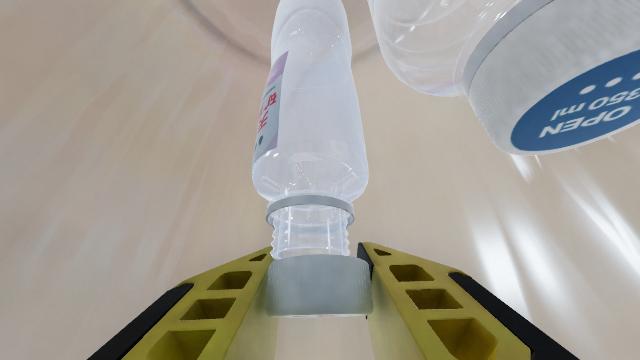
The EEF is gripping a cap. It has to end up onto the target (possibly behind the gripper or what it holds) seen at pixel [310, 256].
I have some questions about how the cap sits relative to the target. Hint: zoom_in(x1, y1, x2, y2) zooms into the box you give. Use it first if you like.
zoom_in(210, 190, 380, 360)
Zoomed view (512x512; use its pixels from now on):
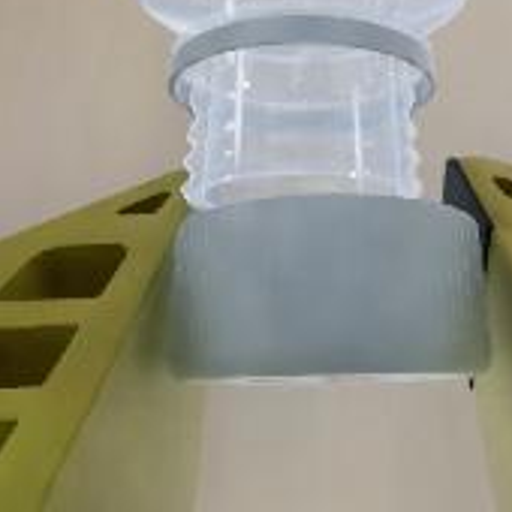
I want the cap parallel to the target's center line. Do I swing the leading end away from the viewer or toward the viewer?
toward
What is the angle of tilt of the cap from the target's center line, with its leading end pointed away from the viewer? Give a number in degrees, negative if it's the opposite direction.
3
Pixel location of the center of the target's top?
(302, 201)
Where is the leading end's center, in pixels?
(328, 233)
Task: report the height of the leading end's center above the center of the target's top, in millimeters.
3.5
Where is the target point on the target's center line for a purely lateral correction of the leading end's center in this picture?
(302, 232)
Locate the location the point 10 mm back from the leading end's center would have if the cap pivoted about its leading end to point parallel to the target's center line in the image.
(329, 329)
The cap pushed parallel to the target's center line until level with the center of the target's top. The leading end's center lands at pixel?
(327, 201)
